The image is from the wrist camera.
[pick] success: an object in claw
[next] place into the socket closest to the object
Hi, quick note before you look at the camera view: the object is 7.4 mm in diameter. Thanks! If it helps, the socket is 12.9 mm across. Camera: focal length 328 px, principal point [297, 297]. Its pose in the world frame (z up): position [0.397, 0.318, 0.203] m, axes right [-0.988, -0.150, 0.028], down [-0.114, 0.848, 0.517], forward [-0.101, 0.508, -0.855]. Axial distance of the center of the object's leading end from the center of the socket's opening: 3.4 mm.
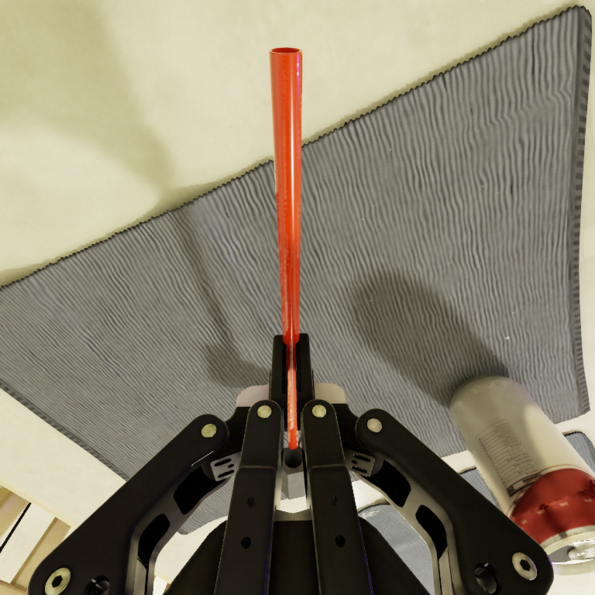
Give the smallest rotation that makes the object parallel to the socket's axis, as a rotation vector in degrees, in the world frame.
[14, 2, 1]
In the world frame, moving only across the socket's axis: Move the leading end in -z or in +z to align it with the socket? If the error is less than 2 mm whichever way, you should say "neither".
+z
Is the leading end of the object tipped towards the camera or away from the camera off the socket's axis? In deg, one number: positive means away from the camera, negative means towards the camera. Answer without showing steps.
15
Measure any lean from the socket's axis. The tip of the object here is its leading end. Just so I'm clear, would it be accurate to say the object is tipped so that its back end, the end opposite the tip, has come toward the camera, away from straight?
Yes
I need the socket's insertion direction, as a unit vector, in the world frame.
[-0.16, 0.99, 0.00]
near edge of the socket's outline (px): [293, 468]
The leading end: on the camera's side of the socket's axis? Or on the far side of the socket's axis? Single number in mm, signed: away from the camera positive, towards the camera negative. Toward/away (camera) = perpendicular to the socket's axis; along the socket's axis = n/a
9.2
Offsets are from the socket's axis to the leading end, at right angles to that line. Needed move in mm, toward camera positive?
9.2 mm
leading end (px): [293, 444]
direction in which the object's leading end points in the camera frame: [0.00, 0.70, 0.72]
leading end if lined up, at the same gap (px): [293, 456]
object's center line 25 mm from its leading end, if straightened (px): [292, 421]
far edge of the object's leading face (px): [292, 439]
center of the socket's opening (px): [293, 459]
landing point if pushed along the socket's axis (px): [293, 447]
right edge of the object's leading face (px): [298, 444]
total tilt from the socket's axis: 15°
